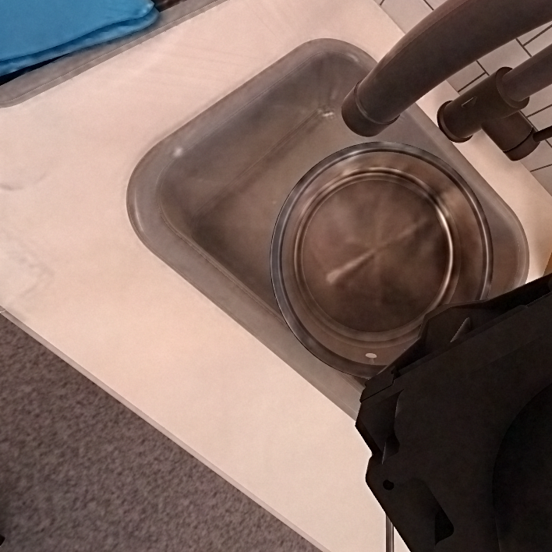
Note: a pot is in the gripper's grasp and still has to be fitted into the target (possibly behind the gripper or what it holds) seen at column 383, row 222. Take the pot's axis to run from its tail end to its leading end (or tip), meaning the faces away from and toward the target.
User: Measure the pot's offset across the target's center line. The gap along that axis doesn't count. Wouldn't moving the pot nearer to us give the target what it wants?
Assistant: No
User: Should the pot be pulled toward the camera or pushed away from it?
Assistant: pushed
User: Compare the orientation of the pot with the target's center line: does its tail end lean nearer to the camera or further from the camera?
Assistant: nearer
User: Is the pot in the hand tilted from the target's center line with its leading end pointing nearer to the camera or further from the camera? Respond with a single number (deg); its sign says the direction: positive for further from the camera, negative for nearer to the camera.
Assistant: +14.6
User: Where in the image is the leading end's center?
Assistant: (377, 251)
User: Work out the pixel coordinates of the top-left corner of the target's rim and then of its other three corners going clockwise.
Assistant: (123, 191), (339, 34), (533, 240), (439, 462)
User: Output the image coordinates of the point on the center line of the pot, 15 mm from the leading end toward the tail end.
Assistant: (383, 250)
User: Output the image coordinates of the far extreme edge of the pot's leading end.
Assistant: (450, 232)
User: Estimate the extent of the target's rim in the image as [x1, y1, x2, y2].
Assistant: [123, 34, 533, 462]
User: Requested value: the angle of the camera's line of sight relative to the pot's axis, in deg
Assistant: 11.1
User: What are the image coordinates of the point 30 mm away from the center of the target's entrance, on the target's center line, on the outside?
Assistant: (406, 215)
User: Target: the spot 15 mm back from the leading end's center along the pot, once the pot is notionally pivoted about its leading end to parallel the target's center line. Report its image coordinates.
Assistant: (391, 249)
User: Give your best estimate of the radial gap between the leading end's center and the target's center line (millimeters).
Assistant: 30.3
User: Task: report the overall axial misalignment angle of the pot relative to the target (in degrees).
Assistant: 14.7
